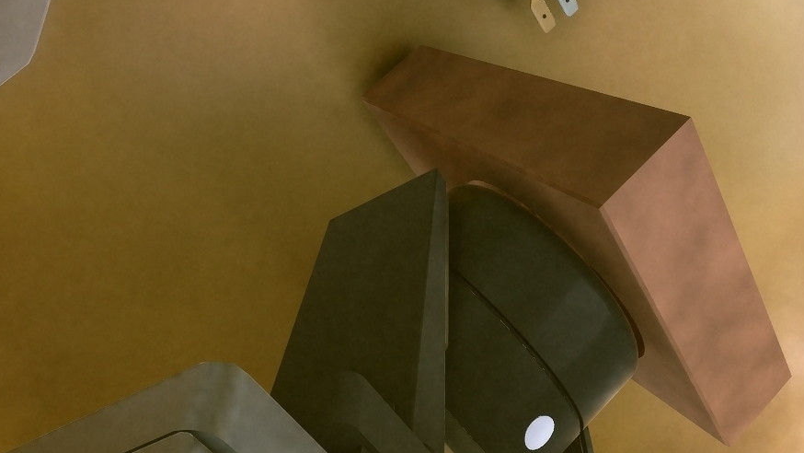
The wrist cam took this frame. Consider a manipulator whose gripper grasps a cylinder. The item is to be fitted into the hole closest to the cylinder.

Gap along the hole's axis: 3.6 mm

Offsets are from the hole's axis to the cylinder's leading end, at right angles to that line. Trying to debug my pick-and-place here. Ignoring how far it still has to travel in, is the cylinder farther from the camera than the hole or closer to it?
Closer

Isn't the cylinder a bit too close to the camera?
Yes
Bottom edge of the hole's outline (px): [637, 358]
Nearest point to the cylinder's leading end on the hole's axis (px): [539, 281]
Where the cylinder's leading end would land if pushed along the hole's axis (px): [556, 262]
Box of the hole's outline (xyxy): [465, 180, 644, 358]
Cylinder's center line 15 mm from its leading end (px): [497, 320]

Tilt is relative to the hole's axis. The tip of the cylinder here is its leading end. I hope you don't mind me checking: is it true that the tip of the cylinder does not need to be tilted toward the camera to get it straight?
No

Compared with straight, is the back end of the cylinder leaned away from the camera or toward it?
Toward the camera
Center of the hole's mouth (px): [549, 270]
